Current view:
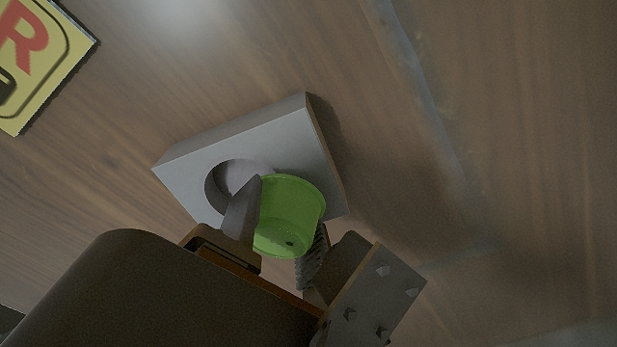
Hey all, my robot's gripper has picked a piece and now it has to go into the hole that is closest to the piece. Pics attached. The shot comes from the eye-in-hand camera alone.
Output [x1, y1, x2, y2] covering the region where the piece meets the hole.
[140, 47, 440, 347]
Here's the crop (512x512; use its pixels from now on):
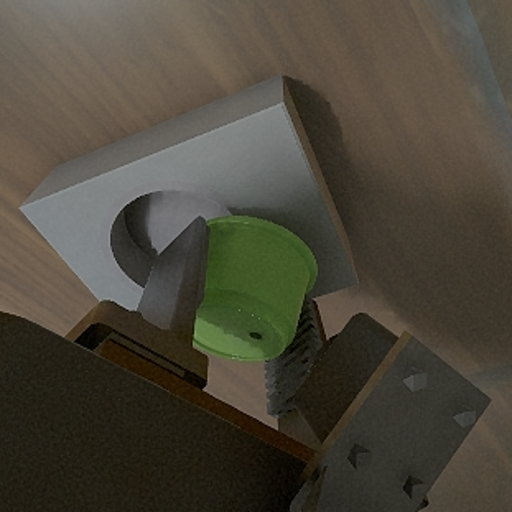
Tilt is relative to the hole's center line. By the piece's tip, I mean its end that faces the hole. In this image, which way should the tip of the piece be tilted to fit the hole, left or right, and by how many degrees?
Left, 8 degrees
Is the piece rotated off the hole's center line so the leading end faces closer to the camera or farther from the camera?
Closer
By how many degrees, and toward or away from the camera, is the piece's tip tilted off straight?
15 degrees, toward the camera.
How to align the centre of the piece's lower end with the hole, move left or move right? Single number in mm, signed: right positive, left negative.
-27.5
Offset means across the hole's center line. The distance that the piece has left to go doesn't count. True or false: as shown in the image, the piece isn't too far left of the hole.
True
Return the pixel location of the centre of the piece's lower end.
[251, 261]
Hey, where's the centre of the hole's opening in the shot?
[180, 249]
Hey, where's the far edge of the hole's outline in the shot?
[174, 298]
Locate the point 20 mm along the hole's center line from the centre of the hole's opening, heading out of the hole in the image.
[170, 283]
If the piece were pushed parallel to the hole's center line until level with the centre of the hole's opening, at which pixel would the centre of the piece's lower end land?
[252, 248]
